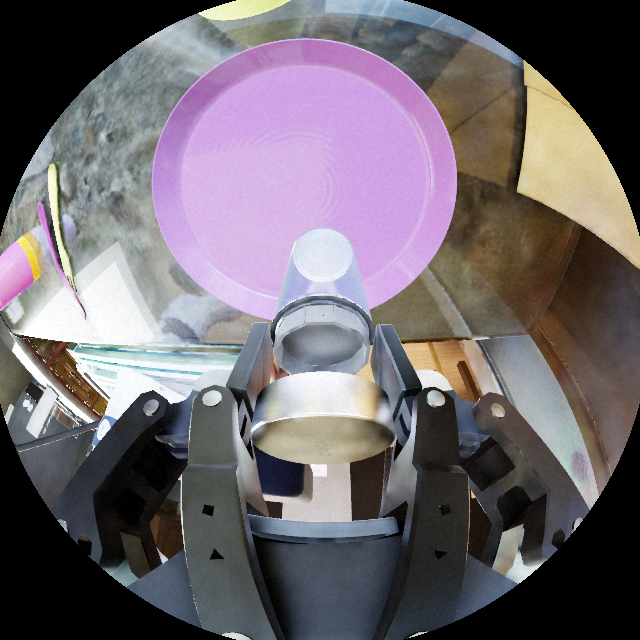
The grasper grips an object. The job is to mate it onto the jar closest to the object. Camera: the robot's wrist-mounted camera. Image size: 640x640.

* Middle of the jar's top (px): (322, 357)
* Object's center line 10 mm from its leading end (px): (322, 439)
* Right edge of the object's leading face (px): (387, 409)
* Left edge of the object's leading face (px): (257, 409)
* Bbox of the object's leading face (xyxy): [256, 371, 388, 436]
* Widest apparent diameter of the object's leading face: 133 px
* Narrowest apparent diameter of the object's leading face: 65 px
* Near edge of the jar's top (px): (322, 321)
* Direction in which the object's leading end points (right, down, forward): [0.01, -0.62, 0.78]
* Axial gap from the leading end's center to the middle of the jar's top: 22.7 mm
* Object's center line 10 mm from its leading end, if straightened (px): (322, 440)
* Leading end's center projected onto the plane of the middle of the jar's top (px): (323, 358)

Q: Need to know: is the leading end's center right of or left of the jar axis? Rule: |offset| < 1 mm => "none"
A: none

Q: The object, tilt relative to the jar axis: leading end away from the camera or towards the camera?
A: Away

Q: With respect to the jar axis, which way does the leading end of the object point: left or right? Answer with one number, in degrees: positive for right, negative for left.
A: 0

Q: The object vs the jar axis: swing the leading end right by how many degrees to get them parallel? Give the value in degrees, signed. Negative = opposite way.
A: 0
